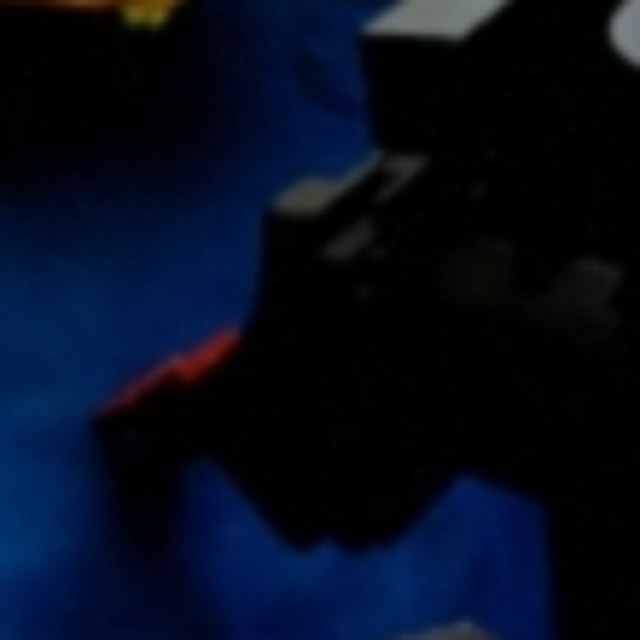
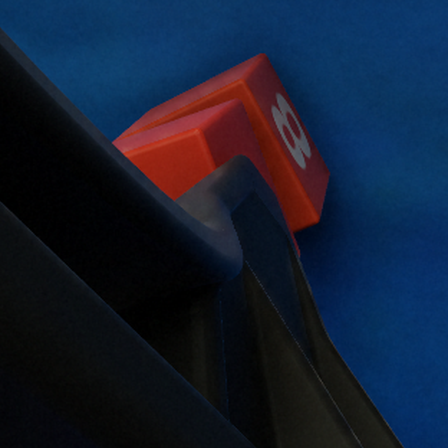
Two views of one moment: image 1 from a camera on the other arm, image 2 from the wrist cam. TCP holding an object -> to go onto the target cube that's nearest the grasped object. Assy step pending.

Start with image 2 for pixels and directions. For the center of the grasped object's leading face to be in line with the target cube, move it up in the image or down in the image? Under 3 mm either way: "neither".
neither
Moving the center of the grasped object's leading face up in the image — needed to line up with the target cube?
Yes
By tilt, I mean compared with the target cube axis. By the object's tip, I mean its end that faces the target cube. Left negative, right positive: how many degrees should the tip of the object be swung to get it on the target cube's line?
-3°
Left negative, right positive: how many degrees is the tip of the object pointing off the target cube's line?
3°
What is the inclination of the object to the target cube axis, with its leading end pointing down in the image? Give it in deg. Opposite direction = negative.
4
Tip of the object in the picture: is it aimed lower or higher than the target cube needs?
lower
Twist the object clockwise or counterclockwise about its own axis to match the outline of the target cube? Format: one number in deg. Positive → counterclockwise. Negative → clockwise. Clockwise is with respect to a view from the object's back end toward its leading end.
6
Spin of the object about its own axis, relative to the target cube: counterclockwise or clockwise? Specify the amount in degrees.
Clockwise, 6°
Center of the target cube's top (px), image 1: [178, 412]
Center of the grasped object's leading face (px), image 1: [182, 414]
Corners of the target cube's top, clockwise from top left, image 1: [128, 400], [181, 354], [225, 424], [173, 472]
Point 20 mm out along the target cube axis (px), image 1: [210, 397]
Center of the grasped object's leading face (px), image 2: [195, 199]
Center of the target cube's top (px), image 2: [210, 183]
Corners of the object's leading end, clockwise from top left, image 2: [95, 147], [241, 95], [303, 255], [152, 297]
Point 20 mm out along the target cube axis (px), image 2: [186, 221]
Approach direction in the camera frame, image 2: [0.29, -0.17, 0.94]
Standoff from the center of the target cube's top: 4.6 mm
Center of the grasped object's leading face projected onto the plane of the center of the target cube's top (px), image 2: [200, 191]
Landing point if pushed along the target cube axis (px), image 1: [174, 418]
